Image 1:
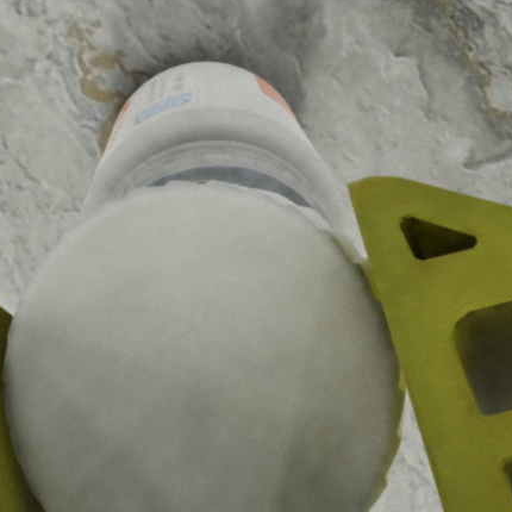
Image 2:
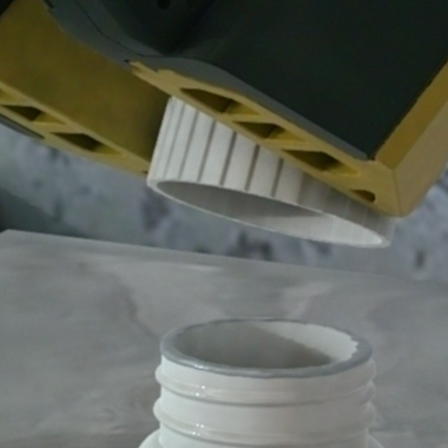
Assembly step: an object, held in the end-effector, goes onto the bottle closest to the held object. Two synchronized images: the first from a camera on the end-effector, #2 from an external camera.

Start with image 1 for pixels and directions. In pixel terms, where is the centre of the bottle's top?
(216, 288)
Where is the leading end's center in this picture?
(221, 365)
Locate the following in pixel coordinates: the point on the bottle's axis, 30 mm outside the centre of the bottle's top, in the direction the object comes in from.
(225, 398)
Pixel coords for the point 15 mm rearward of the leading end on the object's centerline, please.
(189, 386)
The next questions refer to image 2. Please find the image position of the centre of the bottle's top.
(266, 343)
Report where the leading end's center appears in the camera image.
(268, 213)
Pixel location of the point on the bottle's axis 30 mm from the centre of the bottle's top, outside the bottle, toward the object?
(271, 166)
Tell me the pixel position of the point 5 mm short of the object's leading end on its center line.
(275, 184)
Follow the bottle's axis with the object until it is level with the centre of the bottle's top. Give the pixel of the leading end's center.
(264, 343)
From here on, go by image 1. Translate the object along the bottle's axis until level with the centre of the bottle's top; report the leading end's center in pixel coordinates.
(215, 290)
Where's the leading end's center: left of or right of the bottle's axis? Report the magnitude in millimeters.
0 mm
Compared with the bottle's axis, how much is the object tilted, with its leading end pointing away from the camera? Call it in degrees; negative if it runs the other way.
+20
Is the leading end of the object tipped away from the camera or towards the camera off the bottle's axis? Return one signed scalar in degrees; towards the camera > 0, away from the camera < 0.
-20
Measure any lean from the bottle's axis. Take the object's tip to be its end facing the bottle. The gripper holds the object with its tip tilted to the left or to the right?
The tip is tilted to the right.
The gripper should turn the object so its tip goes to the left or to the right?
So the tip goes to the left.
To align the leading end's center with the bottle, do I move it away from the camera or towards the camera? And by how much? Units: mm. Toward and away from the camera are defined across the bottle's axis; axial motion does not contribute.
0 mm
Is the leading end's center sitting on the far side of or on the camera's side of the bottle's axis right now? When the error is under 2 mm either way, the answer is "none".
none
